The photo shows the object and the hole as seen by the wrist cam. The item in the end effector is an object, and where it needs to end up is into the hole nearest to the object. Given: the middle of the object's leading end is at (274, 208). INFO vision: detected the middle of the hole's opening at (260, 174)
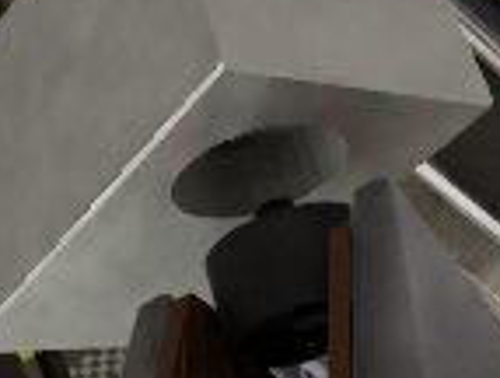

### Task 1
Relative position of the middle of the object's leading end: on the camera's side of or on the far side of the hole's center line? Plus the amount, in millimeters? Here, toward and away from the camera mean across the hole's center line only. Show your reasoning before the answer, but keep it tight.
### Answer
Leading end at (274, 208), hole at (260, 174)
Gap along the axis ≈ 2.7 mm
Pushed straight in, it lands at (267, 184)
Its miss has a component of 11.8 px away from the camera
Scale that way ≈ 4.48 px/mm
Offset = 11.8 / 4.48 = 2.6 mm
Answer: 2.6 mm to the far side
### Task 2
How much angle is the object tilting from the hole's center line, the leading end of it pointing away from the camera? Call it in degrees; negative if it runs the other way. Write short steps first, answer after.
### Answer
If it were straight, the object would be seen about 66° from end-on
It's seen about 65° from end-on
Its tail end leans 66 - 65 = 1° towards the camera, so its leading end points away from the camera
Answer: 1
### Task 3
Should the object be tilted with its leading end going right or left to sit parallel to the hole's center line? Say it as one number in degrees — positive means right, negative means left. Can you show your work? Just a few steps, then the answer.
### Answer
Leading end at (274, 208)
10 mm back along its center line: (304, 301)
If it were straight, that would be at (303, 302)
The difference has a component of 0.7 px right
At about 10.82 px/mm, that's 0.7 / 10.82 = 0.1 mm
Its tail end leans asin(0.1 / 10) = 1° that way, so its leading end points left
Answer: 1
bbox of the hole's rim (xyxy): [171, 124, 347, 218]
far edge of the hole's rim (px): (271, 210)
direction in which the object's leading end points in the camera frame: [-0.29, -0.80, 0.53]
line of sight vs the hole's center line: 64°
